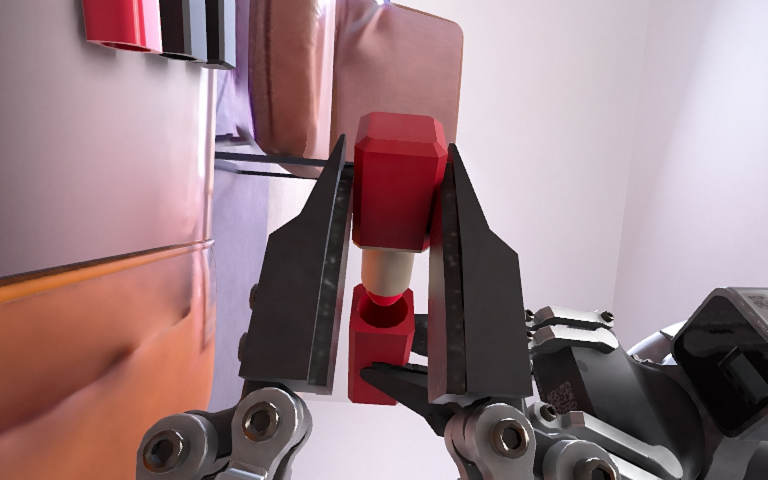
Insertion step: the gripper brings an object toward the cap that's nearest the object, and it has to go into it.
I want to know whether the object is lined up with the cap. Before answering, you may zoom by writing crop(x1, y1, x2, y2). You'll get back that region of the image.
crop(310, 190, 490, 370)
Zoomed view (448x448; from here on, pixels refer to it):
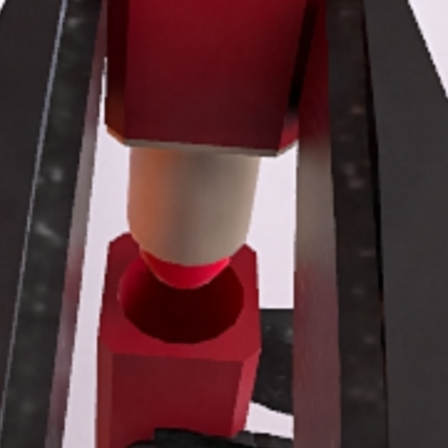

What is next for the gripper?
Shift the object 2 mm to the near side. Then guide it straight in.

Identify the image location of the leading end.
(183, 270)

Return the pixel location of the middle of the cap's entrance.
(181, 292)

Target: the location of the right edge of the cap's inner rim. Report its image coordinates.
(244, 299)

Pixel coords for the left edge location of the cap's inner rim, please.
(117, 286)

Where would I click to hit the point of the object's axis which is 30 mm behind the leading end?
(202, 89)

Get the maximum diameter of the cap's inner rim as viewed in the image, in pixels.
126 px

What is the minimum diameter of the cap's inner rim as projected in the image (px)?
97 px

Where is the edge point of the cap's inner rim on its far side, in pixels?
(185, 246)

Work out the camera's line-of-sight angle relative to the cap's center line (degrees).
40°

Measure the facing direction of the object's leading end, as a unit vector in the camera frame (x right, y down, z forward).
[-0.07, 0.77, 0.63]

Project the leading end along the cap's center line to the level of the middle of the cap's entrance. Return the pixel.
(181, 281)

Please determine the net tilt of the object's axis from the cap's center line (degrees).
1°
